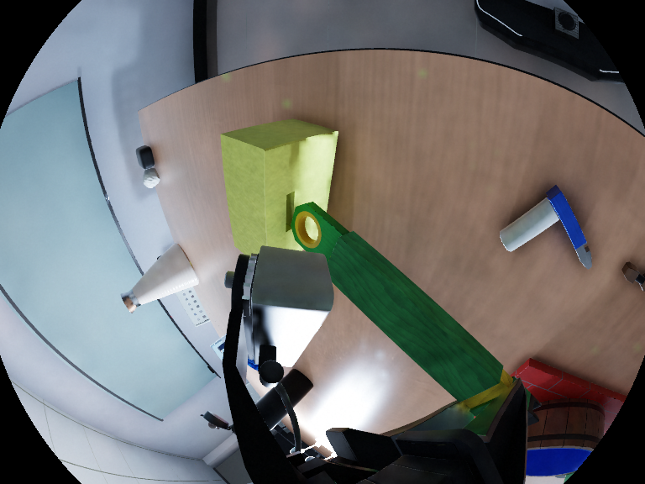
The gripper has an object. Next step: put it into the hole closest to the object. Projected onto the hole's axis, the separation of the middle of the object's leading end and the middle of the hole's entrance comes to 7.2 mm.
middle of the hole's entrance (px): (290, 212)
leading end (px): (296, 215)
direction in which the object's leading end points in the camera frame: [-0.67, -0.62, 0.42]
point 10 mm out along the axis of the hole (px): (301, 219)
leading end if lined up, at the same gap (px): (298, 217)
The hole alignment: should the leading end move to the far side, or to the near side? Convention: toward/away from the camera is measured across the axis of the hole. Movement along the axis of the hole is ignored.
far side
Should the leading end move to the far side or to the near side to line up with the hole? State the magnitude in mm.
far side, 3.0 mm
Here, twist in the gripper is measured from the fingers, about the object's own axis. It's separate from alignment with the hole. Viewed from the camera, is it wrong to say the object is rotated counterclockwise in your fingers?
Yes
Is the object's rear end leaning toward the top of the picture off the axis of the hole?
no
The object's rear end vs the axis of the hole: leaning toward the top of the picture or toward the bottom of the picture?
down
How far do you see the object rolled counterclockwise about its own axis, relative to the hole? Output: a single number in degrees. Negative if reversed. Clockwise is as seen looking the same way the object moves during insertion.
-8
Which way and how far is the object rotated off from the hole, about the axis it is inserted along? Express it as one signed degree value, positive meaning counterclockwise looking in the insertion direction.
-8°
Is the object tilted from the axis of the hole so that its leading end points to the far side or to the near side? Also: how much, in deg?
far side, 1 deg
